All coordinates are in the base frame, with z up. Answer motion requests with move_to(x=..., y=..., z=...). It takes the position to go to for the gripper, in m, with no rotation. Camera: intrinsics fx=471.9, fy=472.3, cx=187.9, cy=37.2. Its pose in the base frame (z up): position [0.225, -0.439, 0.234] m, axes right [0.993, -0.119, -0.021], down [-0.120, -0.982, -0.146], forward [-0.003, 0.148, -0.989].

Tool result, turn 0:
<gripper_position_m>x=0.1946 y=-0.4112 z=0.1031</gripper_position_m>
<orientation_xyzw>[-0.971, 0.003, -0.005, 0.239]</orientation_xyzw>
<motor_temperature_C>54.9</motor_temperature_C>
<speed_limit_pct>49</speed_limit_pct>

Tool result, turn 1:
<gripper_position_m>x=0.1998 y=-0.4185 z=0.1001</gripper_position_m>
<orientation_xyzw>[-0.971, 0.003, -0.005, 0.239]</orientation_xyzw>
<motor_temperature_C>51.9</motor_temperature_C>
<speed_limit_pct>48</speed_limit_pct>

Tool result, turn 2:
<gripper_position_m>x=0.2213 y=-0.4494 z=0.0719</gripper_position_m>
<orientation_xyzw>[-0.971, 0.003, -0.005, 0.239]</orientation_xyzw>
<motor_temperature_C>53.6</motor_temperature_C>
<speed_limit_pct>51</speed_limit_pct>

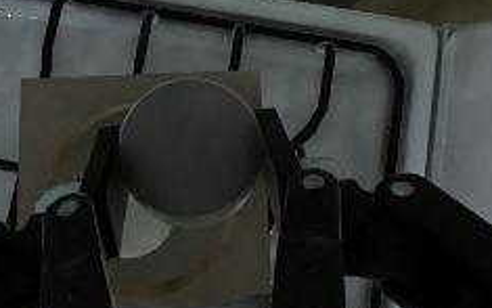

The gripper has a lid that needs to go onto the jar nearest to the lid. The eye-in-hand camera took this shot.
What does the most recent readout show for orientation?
[-0.971, 0.003, -0.005, 0.239]
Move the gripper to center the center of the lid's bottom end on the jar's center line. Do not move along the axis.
move_to(x=0.1931, y=-0.4686, z=0.0719)
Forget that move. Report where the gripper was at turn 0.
x=0.1946 y=-0.4112 z=0.1031
